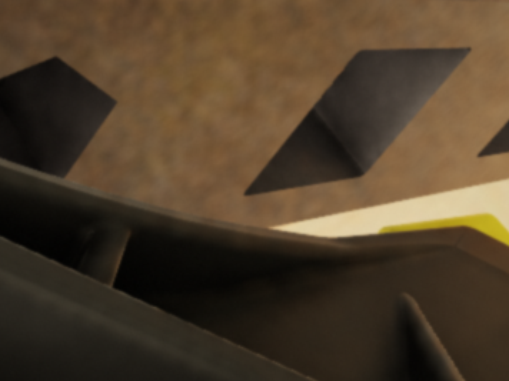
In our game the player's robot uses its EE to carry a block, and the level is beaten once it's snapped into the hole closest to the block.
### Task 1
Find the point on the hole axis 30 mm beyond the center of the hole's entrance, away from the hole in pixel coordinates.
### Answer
(466, 252)

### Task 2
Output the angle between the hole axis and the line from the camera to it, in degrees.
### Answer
68 degrees

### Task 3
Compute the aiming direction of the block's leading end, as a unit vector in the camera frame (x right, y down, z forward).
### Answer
[-0.57, -0.66, 0.49]

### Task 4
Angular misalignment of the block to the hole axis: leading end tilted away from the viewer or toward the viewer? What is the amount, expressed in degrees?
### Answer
away, 8 degrees

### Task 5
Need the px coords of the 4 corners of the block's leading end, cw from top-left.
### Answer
(377, 218), (492, 209), (395, 333), (275, 357)

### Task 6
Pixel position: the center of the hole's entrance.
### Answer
(361, 119)

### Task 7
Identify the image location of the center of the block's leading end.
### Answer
(386, 281)

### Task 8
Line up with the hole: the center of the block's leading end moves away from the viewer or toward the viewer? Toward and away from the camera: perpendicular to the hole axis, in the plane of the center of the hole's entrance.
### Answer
away

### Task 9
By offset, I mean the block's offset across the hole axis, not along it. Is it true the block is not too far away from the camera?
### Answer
Yes

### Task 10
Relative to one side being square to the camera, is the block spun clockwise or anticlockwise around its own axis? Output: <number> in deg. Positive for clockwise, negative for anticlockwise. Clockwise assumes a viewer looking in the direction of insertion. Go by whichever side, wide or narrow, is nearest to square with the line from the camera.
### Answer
-34

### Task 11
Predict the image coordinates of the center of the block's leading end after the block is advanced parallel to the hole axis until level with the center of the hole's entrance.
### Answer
(281, 142)

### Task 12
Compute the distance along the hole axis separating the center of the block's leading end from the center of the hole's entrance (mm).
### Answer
29 mm
